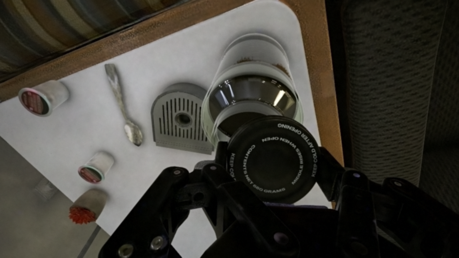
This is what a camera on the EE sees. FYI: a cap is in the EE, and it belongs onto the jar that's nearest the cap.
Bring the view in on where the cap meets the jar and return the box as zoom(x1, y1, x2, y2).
zoom(170, 18, 410, 258)
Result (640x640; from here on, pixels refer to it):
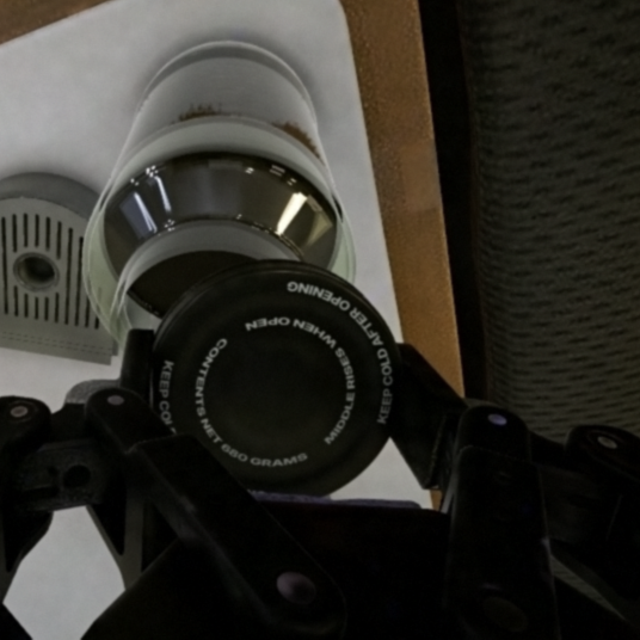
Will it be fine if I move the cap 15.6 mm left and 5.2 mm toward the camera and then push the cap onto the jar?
Not yet. Tilt the cap's tail end 7° left and 21° away from the camera, pivoting on its leading end. Then make that move, and slide it straight on.
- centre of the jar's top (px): (212, 334)
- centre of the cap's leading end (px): (268, 380)
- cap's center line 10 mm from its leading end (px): (275, 395)
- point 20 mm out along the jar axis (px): (209, 381)
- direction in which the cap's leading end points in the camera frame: [0.00, -0.23, 0.97]
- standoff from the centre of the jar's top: 13.8 mm
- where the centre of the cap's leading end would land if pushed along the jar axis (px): (266, 348)
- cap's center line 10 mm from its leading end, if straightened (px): (270, 407)
